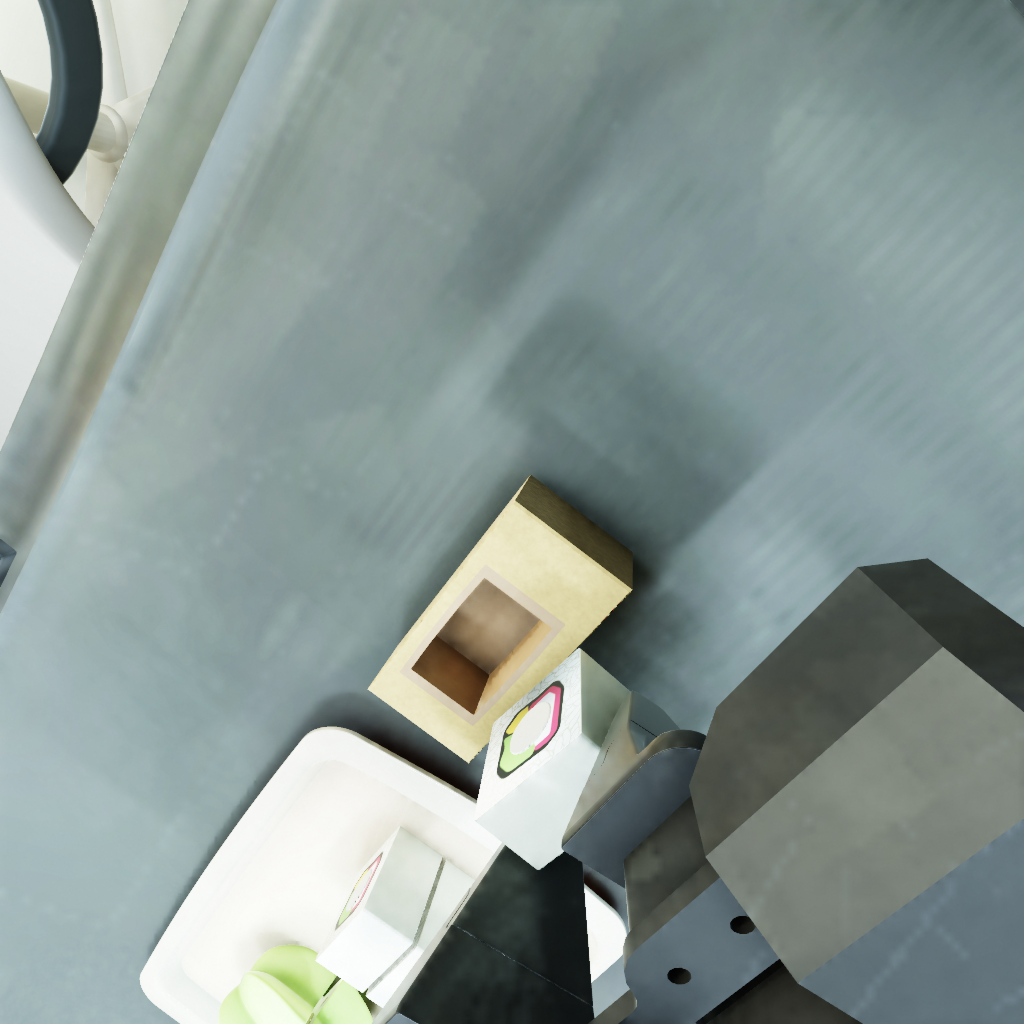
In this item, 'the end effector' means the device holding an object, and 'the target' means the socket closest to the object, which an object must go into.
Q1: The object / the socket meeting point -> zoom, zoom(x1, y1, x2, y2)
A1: zoom(360, 400, 880, 920)
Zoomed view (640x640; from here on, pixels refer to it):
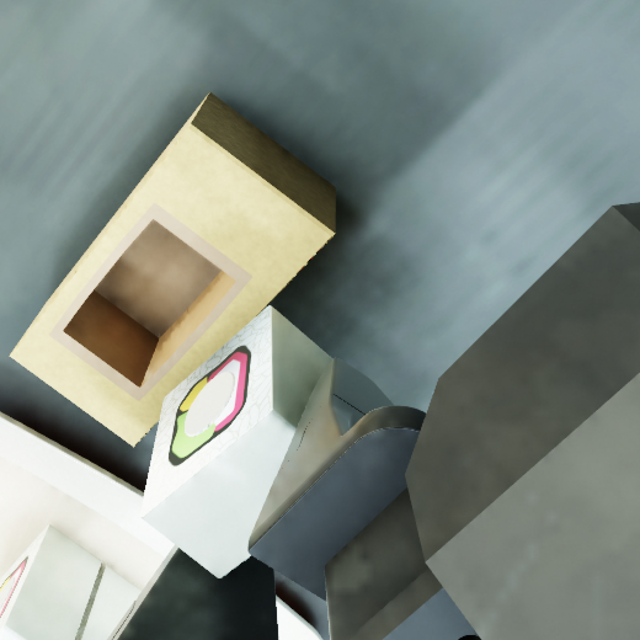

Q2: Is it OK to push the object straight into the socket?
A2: No. Tilt the object's rear end 5° left, pivoting on its leading end. Turn it 6° counterclockwise, as seen from its rear end. Shift the object 29 mm left and 8 mm to the near side. Then push it straight in.

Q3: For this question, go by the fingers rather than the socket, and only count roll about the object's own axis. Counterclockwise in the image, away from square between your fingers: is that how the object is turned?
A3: No

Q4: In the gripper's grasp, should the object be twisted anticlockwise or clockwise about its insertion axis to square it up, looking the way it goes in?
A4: Anticlockwise
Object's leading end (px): [248, 379]
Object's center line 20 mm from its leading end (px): [245, 437]
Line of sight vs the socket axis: 34°
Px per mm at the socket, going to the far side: 3.5
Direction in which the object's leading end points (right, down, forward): [0.10, -0.32, 0.94]
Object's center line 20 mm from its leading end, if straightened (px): [238, 436]
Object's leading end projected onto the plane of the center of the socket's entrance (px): [249, 370]
